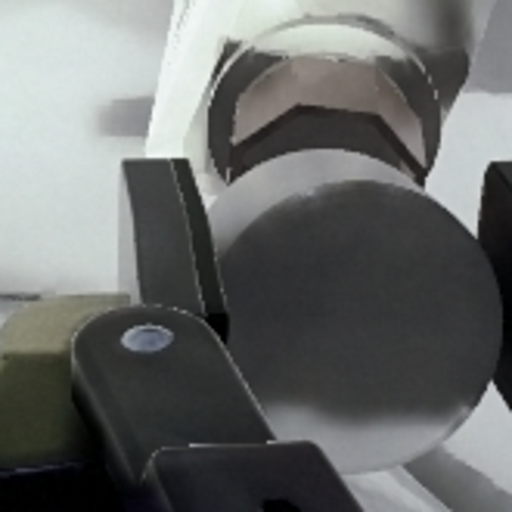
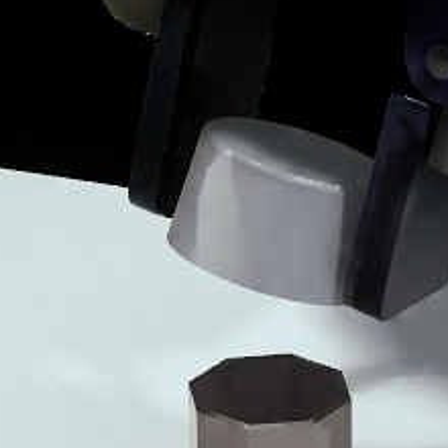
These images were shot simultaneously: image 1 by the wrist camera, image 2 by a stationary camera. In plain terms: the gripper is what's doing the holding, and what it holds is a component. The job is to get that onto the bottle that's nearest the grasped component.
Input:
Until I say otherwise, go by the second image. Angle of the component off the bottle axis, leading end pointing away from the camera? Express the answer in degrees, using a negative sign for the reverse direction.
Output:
-11
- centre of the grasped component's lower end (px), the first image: (321, 286)
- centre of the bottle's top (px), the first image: (323, 196)
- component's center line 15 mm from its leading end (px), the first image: (349, 323)
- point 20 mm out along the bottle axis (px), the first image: (325, 285)
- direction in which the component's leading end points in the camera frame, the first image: [-0.04, -0.12, 0.99]
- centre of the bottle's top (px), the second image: (269, 390)
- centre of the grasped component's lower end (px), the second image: (265, 265)
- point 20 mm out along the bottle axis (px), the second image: (266, 270)
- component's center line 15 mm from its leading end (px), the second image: (295, 171)
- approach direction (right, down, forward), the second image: [0.04, 0.89, 0.45]
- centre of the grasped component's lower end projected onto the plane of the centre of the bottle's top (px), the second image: (267, 389)
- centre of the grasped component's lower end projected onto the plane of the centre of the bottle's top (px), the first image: (320, 193)
